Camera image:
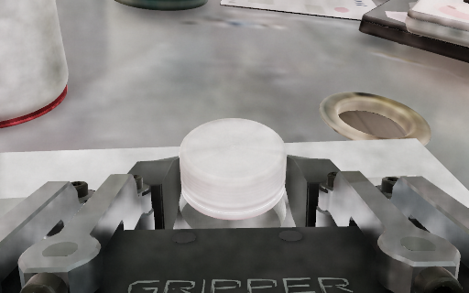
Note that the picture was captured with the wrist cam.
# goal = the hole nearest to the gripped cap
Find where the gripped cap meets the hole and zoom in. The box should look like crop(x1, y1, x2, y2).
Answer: crop(110, 80, 300, 270)
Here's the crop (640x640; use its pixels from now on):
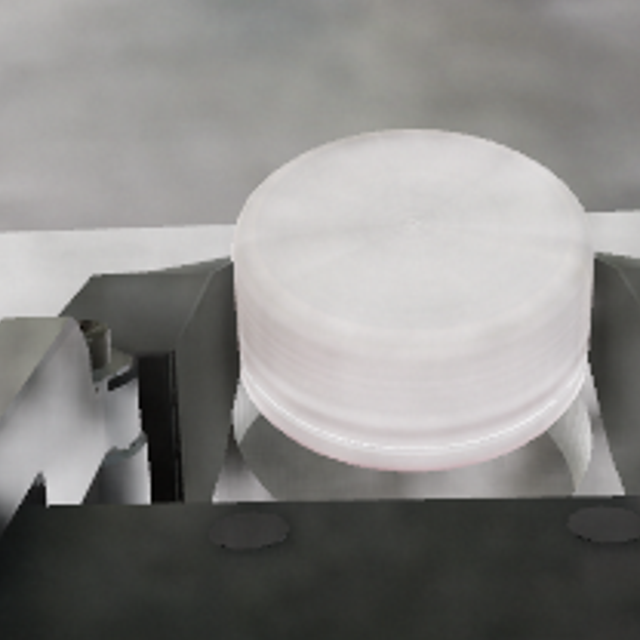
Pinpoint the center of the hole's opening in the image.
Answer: (413, 414)
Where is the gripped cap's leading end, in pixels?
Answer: (412, 342)
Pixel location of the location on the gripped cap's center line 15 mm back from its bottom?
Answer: (413, 247)
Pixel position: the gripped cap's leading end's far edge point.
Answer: (426, 233)
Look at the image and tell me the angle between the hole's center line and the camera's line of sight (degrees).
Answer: 47°
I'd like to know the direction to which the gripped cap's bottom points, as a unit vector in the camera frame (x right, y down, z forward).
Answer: [0.00, 0.78, 0.62]
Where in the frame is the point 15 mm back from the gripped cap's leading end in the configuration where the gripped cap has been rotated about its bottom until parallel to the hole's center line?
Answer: (425, 242)
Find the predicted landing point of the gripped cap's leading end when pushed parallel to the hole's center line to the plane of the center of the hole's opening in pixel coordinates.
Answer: (407, 381)
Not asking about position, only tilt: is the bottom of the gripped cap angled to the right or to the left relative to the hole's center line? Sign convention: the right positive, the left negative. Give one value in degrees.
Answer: +5
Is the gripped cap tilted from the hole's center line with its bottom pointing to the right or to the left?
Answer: Right
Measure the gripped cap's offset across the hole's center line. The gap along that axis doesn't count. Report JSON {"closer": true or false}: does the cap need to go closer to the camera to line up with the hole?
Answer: {"closer": true}
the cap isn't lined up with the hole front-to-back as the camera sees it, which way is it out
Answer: back, away from the camera
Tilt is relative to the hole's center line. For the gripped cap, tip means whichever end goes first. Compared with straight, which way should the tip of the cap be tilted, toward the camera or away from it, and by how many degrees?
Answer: Toward the camera, 4°
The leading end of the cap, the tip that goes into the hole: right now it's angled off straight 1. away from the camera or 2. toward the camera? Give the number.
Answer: 1
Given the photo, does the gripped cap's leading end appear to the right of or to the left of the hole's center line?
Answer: Left
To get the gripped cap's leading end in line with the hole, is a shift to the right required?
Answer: Yes
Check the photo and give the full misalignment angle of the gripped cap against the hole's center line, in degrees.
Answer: 6°
